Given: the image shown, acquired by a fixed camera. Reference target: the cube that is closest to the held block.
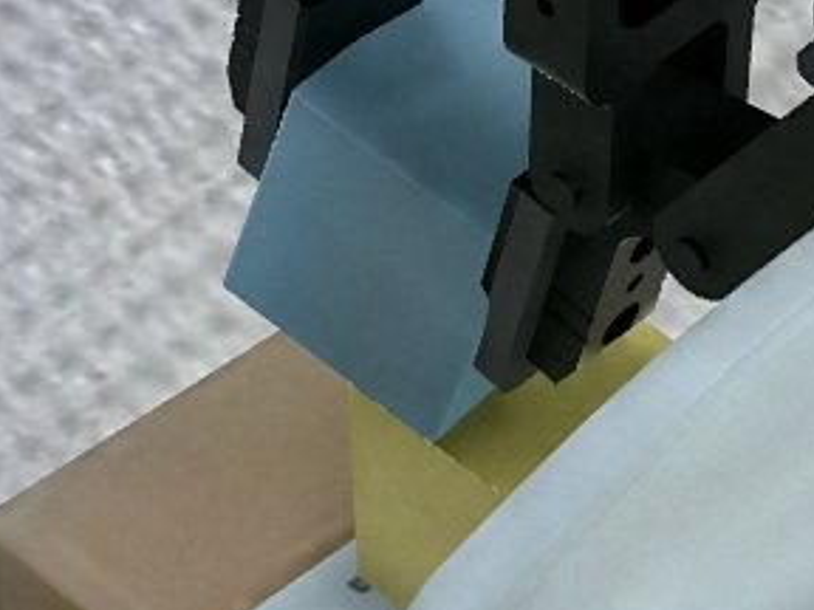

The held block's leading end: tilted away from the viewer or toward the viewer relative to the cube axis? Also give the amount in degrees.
5° away
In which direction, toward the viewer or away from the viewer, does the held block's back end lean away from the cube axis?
Toward
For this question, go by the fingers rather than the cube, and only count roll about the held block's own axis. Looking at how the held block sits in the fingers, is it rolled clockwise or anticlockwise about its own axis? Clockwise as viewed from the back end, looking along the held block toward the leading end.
Anticlockwise
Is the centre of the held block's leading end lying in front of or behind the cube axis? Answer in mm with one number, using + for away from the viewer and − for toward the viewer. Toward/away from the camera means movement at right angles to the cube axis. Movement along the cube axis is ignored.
9
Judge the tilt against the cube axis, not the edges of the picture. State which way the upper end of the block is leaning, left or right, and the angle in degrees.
Right, 16 degrees
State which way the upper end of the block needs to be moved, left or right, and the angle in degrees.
Left, 16 degrees
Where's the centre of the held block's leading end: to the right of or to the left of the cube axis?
Left
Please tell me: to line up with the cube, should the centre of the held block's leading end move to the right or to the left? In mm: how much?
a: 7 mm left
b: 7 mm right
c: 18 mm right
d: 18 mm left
c
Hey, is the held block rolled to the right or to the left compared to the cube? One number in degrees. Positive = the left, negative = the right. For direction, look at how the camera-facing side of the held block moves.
-12
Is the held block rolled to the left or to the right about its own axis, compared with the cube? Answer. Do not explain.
Right
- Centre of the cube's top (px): [546, 385]
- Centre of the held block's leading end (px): [404, 298]
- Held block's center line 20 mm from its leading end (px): [448, 190]
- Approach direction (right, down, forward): [-0.03, 0.71, 0.71]
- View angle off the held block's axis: 45°
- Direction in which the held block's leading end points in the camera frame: [-0.31, 0.62, 0.72]
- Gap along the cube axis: 6 mm
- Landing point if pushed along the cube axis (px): [404, 336]
